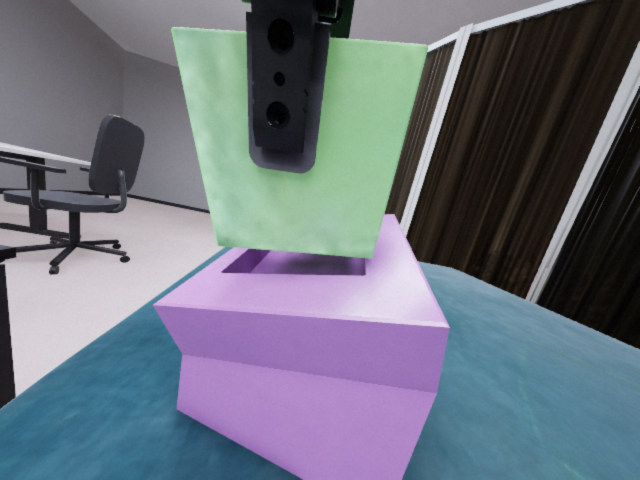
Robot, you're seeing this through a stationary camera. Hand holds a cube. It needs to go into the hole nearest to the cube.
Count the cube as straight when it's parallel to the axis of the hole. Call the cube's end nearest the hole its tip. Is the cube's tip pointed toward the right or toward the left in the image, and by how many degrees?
Toward the left, 11°
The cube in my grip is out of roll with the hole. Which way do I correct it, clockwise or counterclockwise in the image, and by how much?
Clockwise, by 10°.
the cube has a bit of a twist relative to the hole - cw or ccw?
ccw
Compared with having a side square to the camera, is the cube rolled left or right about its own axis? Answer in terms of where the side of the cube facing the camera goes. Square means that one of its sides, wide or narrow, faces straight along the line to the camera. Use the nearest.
left
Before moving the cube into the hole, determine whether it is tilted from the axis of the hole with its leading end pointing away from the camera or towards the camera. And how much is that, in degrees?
away, 3°
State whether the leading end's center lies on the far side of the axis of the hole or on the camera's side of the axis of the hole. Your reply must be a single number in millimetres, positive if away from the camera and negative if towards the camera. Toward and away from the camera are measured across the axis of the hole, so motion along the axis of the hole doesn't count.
+0.5
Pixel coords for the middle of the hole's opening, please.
(305, 242)
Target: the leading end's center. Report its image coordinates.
(302, 226)
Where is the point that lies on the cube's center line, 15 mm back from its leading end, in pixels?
(303, 201)
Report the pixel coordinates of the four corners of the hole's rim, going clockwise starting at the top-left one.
(217, 273), (276, 225), (365, 221), (365, 275)
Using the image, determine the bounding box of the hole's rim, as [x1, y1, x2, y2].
[217, 221, 365, 275]
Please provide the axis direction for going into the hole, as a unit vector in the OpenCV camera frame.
[0.12, 0.91, 0.39]
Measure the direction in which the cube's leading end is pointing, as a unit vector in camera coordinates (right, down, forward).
[-0.07, 0.91, 0.41]
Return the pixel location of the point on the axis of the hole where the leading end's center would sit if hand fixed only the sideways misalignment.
(303, 226)
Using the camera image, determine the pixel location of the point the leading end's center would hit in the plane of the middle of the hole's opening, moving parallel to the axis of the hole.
(305, 241)
